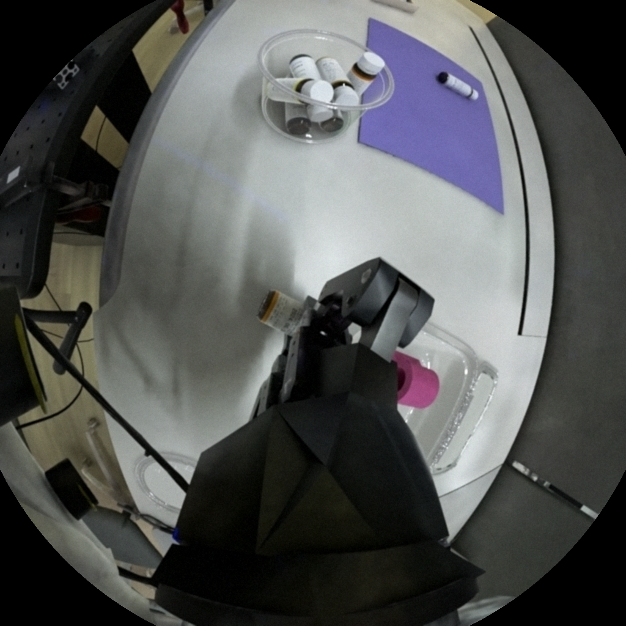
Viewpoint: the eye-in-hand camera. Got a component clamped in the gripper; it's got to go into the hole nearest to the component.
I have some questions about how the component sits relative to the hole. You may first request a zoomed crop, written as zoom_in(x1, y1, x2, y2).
zoom_in(160, 190, 440, 470)
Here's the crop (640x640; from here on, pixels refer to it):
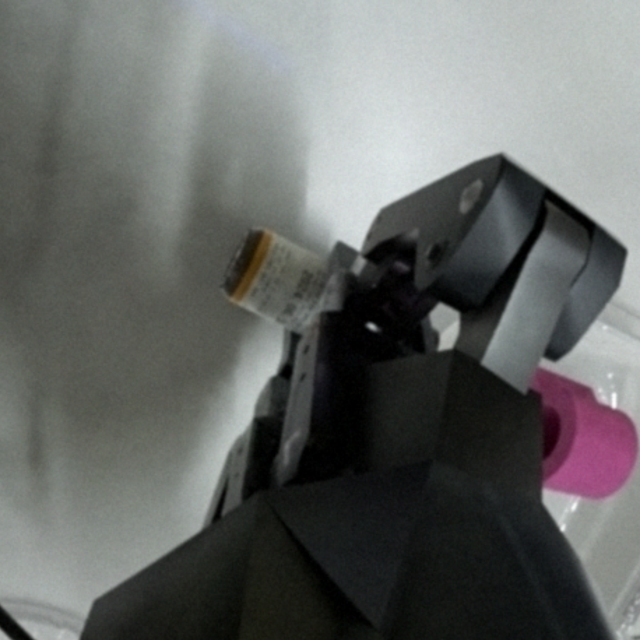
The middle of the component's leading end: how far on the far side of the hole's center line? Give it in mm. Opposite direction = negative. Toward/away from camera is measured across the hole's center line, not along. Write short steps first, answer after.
Leading end at [423, 352], hole at [539, 434]
Gap along the axis ≈ 69.4 mm
Pushed straight in, it lands at [568, 406]
Its miss has a component of 17.9 px nearer to the camera
Scale that way ≈ 1.58 px/mm
Offset = 17.9 / 1.58 = 11.3 mm
Answer: -11.3
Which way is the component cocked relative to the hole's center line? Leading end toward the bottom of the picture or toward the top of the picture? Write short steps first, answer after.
Leading end at [423, 352]
50 mm back along its center line: [292, 287]
If it were straight, that would be at [286, 299]
The difference has a component of 13.2 px toward the top of the picture
At about 3.23 px/mm, that's 13.2 / 3.23 = 4.1 mm
Its rear end leans asin(4.1 / 50) = 5° that way, so its leading end points toward the bottom of the picture
Answer: Down
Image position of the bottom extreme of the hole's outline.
[528, 462]
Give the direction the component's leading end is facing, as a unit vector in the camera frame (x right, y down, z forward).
[0.85, 0.44, 0.27]
